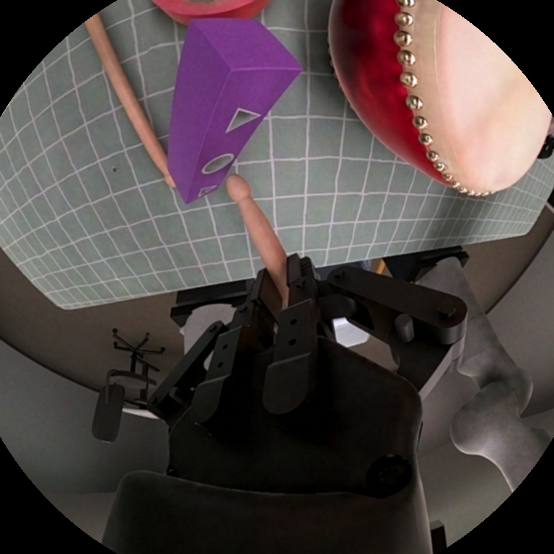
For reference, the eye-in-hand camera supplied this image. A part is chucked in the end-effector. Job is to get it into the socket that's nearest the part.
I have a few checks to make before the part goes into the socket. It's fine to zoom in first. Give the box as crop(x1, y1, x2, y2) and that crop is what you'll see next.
crop(170, 150, 280, 260)
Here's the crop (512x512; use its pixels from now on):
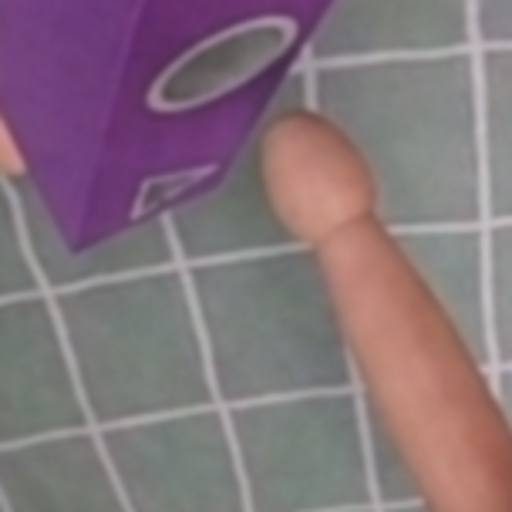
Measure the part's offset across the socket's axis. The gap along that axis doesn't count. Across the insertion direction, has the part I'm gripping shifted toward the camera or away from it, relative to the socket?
It has shifted away from the camera.
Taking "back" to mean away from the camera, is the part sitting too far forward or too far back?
too far back
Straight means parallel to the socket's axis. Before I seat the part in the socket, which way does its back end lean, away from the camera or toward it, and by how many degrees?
Toward the camera, by 5 degrees.
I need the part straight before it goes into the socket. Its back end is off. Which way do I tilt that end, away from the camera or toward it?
Away from the camera.
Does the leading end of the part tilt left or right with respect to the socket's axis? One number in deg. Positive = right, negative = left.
+1
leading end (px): [284, 117]
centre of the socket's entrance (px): [222, 64]
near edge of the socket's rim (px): [210, 44]
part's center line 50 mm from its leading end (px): [448, 429]
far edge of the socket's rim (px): [233, 82]
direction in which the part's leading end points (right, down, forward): [-0.46, -0.88, -0.14]
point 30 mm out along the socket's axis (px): [326, 252]
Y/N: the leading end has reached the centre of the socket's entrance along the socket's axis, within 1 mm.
no
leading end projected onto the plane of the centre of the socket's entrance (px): [257, 68]
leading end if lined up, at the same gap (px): [251, 116]
